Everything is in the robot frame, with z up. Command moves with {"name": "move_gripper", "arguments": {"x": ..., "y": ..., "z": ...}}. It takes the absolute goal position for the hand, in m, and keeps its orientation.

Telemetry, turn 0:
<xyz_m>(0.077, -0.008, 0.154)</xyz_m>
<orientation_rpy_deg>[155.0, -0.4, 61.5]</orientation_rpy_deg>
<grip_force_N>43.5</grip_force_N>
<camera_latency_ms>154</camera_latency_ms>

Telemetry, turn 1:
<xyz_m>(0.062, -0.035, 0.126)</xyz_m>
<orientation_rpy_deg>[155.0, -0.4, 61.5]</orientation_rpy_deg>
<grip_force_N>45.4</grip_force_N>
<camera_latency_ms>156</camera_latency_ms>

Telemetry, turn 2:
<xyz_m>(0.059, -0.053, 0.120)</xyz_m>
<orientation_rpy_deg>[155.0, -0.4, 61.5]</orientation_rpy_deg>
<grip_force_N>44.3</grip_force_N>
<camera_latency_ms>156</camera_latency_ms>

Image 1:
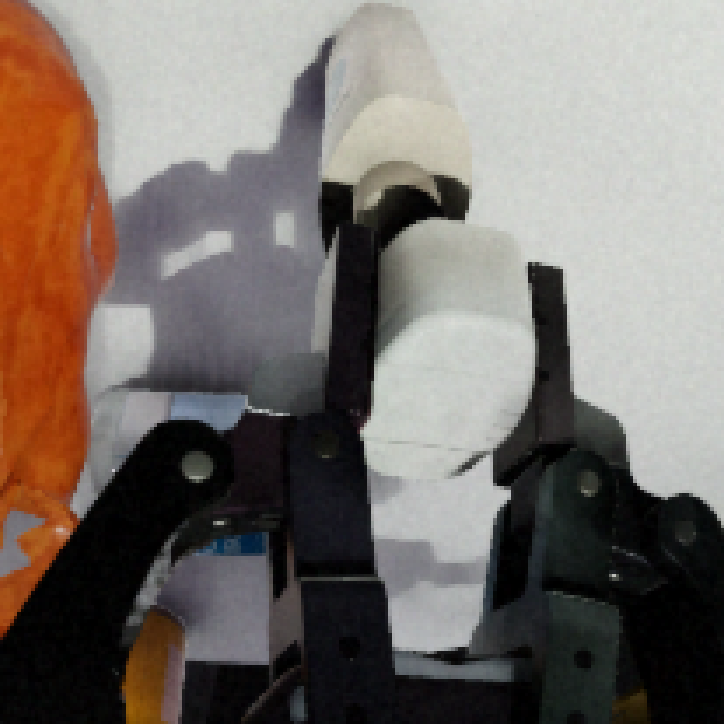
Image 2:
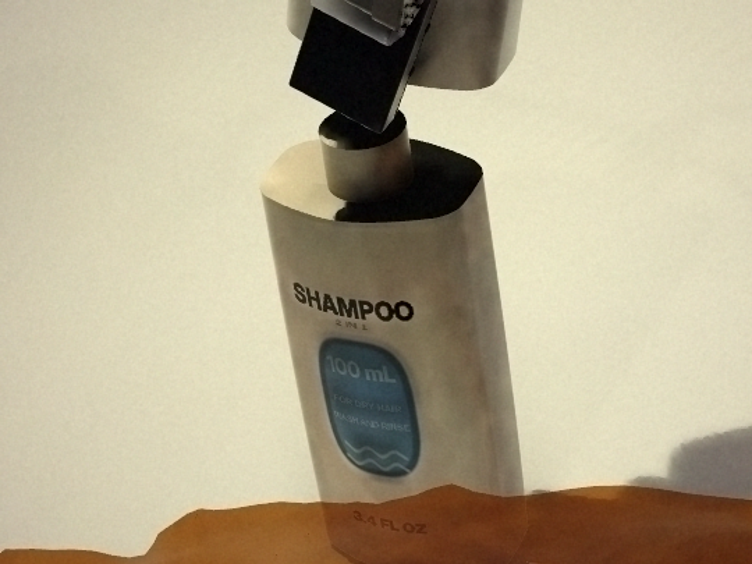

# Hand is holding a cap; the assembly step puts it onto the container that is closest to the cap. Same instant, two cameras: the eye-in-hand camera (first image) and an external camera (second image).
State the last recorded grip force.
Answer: 44.3 N

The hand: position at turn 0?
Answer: (0.077, -0.008, 0.154)

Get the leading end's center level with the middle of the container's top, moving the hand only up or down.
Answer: {"name": "move_gripper", "arguments": {"x": 0.059, "y": -0.053, "z": 0.102}}
